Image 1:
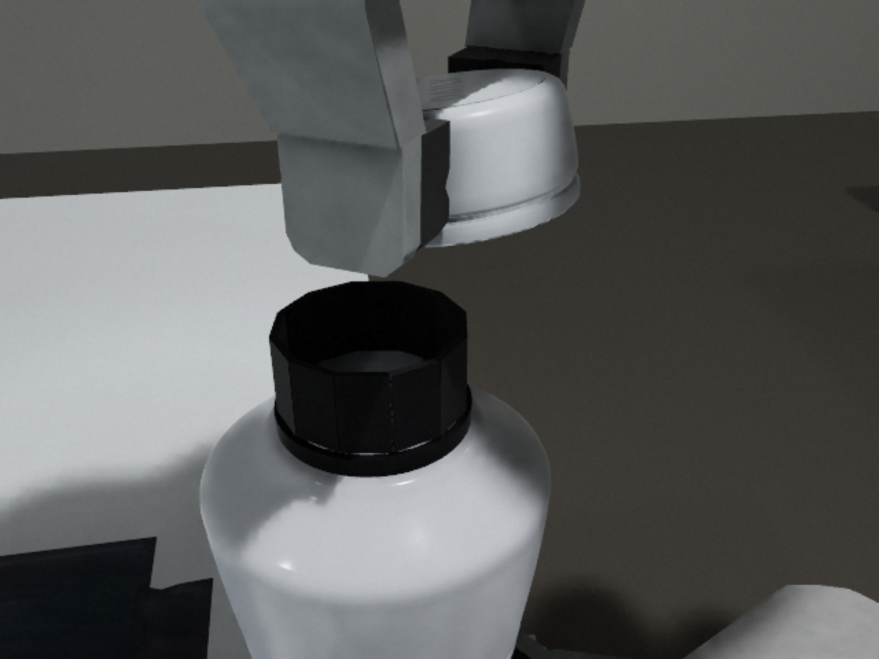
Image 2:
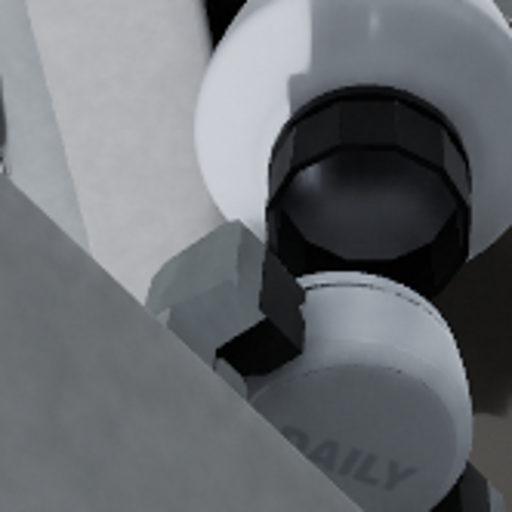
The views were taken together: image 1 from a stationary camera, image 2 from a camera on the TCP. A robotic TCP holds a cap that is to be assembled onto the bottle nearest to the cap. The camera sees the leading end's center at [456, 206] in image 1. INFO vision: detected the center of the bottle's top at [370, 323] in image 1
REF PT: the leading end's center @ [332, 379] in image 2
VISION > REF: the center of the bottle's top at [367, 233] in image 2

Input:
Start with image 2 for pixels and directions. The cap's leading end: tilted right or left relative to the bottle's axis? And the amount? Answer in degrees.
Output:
8 deg left
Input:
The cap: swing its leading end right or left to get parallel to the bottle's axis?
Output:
Right
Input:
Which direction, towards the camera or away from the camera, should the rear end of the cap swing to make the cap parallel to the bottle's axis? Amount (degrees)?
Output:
4 deg away
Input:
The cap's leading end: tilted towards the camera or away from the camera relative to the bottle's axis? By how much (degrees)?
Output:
4 deg away
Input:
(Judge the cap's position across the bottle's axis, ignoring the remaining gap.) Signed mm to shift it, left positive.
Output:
-4.8 mm
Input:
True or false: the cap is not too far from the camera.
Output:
False
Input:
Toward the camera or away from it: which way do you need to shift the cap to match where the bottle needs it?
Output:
Toward
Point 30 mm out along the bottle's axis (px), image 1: [361, 155]
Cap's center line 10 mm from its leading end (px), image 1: [448, 146]
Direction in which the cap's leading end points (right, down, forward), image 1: [0.14, 0.90, 0.40]
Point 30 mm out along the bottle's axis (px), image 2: [366, 347]
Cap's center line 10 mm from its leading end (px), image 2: [340, 418]
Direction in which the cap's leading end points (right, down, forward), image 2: [-0.06, -0.59, 0.80]
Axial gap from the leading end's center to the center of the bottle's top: 20.5 mm
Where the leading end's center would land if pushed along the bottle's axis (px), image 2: [336, 302]
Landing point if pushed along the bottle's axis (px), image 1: [456, 316]
